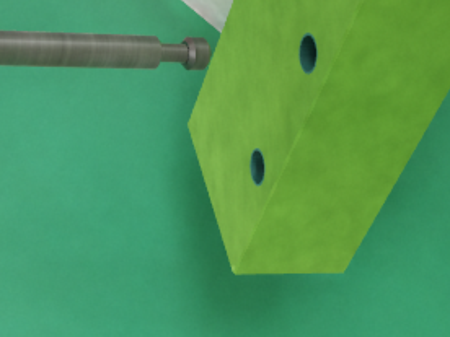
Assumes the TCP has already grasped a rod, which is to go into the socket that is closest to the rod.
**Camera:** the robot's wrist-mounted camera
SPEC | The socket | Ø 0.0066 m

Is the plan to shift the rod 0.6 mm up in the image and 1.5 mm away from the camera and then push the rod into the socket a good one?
Not yet. That move goes the wrong way. Tilt the rod's tail end 8° away from the camera, pivoting on its leading end. Move the rod 0.6 mm up in the image and 1.5 mm towards the camera. Then slide it straight in.
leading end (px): (205, 53)
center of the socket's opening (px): (308, 53)
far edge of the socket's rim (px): (300, 53)
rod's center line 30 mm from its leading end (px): (48, 49)
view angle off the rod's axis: 62°
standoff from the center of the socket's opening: 19.0 mm
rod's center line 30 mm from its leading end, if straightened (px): (41, 49)
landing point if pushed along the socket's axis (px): (304, 56)
